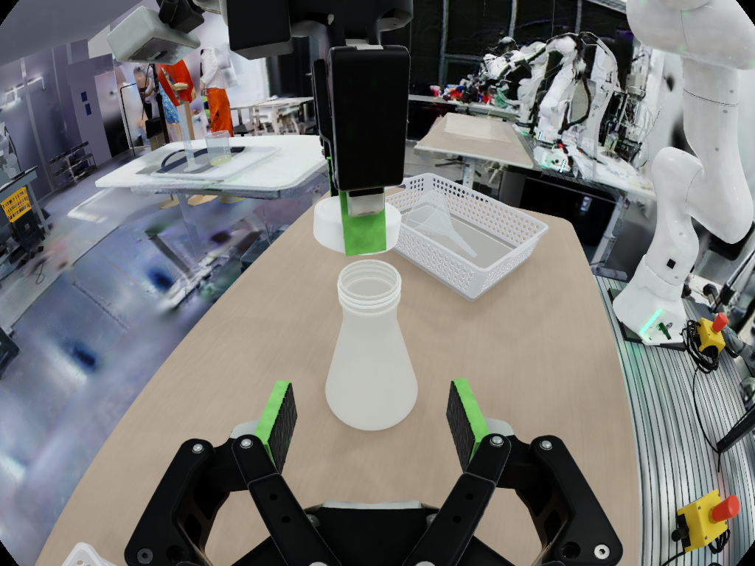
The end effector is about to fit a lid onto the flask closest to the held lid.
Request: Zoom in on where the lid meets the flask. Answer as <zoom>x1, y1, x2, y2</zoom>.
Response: <zoom>270, 180, 430, 340</zoom>
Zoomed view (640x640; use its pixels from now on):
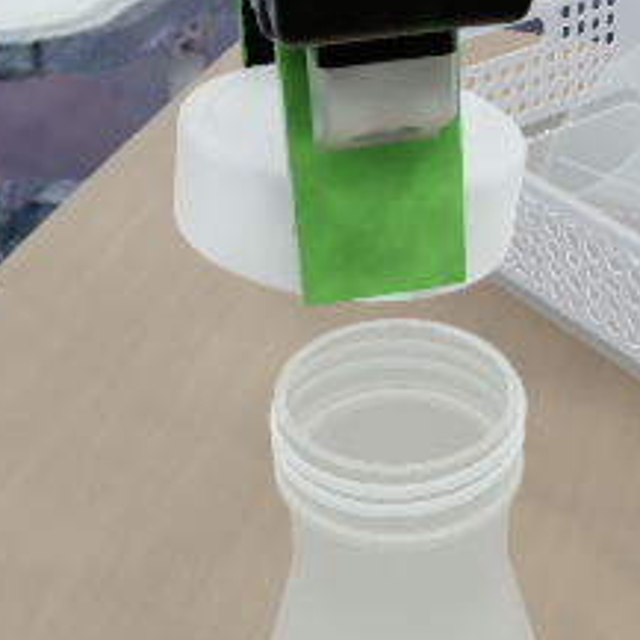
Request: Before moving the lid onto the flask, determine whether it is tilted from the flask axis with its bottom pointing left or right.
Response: Left
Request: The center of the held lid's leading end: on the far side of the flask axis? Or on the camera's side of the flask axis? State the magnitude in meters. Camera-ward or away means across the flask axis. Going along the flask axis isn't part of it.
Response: 0.0057 m to the camera's side
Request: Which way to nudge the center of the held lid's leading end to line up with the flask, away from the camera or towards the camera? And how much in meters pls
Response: 0.0057 m away
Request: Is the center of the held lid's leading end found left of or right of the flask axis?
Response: Left
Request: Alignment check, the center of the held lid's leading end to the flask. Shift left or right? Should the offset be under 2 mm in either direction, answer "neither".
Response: Right
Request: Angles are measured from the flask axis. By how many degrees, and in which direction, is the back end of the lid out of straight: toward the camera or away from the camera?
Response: 5°, away from the camera
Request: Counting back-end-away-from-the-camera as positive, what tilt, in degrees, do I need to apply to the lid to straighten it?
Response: -5 degrees
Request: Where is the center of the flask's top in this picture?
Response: (398, 389)
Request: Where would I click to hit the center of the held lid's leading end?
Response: (342, 221)
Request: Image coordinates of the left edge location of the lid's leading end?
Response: (175, 207)
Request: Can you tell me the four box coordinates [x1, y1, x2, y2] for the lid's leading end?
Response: [174, 156, 508, 304]
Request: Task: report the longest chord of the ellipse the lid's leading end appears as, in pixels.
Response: 337
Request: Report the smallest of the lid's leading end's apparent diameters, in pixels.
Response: 145
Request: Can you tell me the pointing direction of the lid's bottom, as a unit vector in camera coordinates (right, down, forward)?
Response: [-0.13, 0.82, 0.55]
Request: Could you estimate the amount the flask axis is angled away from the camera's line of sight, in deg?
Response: 51
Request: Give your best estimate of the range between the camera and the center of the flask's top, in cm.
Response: 23.1 cm
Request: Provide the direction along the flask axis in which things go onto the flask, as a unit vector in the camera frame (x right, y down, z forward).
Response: [0.00, 0.77, 0.64]
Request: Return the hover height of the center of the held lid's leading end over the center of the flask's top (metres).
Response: 0.0395
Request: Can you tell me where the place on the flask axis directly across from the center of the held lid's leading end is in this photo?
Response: (395, 202)
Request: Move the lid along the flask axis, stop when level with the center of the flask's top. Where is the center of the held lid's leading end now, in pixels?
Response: (351, 410)
